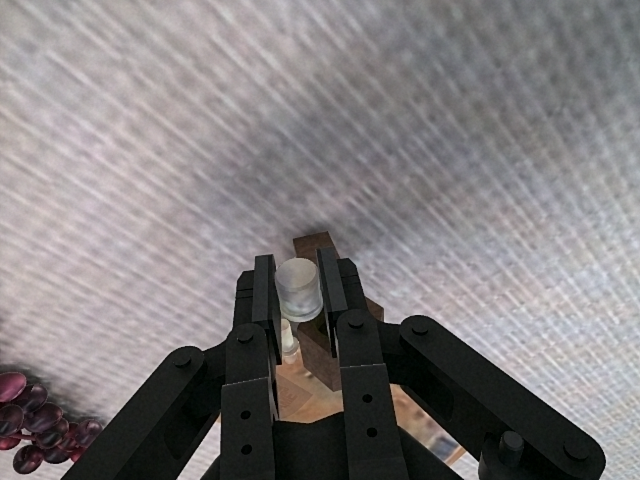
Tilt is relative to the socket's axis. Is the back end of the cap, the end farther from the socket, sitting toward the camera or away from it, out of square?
Toward the camera
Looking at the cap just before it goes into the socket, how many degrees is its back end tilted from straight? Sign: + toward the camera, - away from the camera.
+5°
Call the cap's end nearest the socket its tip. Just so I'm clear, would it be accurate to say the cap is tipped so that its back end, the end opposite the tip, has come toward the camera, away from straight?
Yes
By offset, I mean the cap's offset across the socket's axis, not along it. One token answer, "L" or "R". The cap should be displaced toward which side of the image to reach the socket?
R
